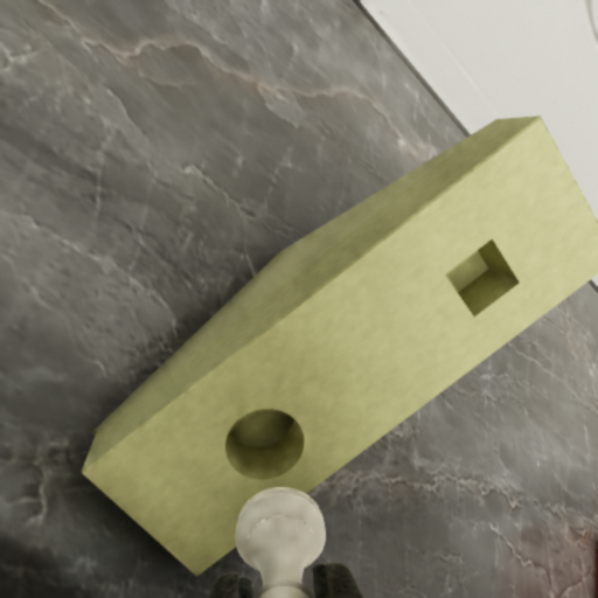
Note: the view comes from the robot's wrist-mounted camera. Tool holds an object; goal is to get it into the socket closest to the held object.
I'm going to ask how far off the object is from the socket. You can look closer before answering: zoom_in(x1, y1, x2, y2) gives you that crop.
zoom_in(110, 258, 450, 598)
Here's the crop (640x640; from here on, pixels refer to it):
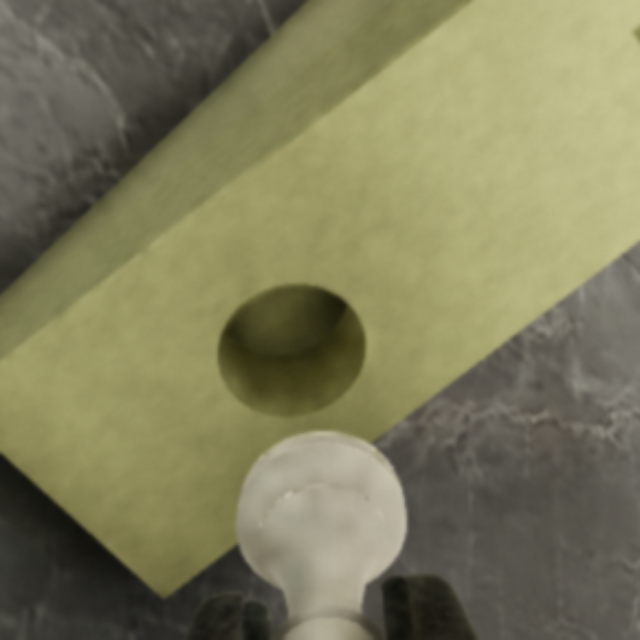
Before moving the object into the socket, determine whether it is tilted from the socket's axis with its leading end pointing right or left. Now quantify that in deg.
right, 5 degrees
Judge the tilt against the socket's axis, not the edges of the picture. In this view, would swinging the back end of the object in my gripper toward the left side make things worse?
Yes
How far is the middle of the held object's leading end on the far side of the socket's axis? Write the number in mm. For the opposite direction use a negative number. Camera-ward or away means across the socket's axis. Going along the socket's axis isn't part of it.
-2.0
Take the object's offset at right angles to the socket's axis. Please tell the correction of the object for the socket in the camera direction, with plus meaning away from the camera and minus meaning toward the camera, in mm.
+2.0 mm
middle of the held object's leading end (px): [320, 496]
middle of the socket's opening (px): [292, 351]
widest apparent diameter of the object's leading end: 162 px
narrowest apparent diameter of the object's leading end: 136 px
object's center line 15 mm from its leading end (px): [324, 600]
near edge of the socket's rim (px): [280, 285]
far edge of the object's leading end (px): [332, 563]
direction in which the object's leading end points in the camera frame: [-0.06, -0.28, 0.96]
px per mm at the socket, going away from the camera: 6.2
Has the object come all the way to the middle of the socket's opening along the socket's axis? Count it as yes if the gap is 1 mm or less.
no
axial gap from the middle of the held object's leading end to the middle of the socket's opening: 34.0 mm
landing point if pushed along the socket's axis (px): [292, 339]
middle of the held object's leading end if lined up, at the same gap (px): [321, 512]
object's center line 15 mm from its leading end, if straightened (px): [339, 599]
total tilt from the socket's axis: 6 degrees
